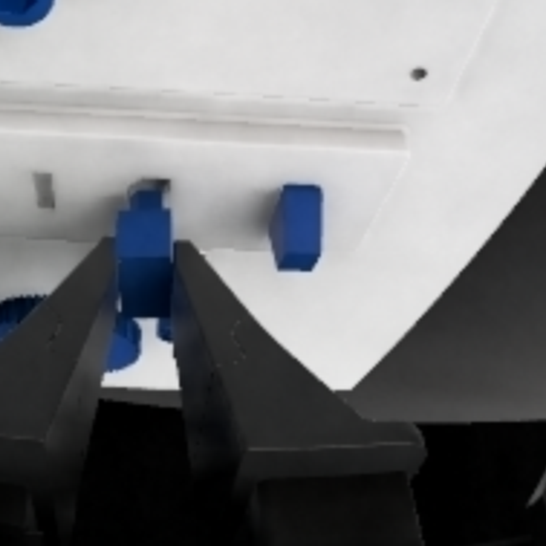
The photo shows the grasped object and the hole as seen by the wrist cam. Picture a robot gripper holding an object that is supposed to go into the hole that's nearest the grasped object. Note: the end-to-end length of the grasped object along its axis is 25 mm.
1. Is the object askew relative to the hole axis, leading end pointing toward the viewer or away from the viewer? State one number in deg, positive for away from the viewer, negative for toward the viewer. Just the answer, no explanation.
16
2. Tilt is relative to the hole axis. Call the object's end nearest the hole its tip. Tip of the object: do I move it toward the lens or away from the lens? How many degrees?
Toward the lens, 16°
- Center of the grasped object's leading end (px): (148, 214)
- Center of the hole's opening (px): (148, 199)
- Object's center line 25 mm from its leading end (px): (146, 288)
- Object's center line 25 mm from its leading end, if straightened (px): (144, 304)
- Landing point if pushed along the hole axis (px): (149, 200)
